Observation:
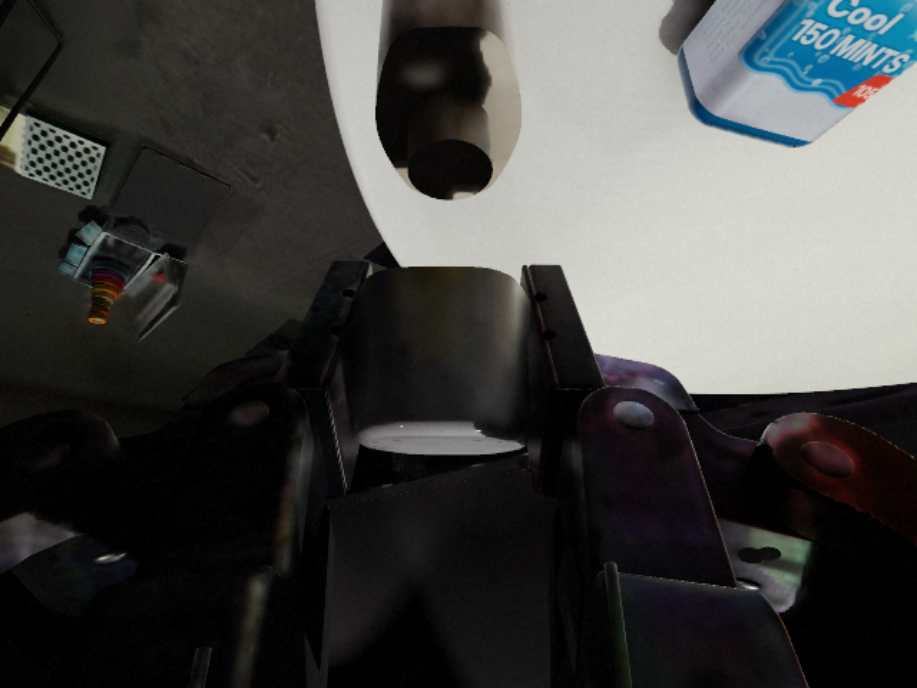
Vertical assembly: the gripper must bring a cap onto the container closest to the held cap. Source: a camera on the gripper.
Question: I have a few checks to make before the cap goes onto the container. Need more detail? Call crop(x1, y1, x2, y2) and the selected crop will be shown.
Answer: crop(210, 80, 700, 570)
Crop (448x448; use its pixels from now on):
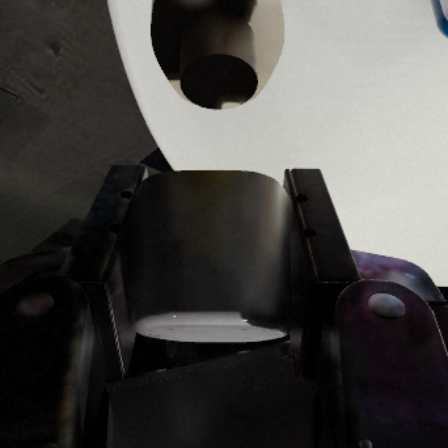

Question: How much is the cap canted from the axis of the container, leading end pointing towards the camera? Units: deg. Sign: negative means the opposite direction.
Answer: 6.6

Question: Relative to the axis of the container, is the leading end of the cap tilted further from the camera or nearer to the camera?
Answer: Nearer
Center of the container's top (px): (219, 84)
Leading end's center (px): (214, 217)
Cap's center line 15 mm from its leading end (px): (213, 291)
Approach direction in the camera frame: [-0.02, -0.92, 0.38]
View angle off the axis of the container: 48.1°
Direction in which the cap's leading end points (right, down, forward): [0.00, -0.96, 0.28]
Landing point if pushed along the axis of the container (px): (212, 84)
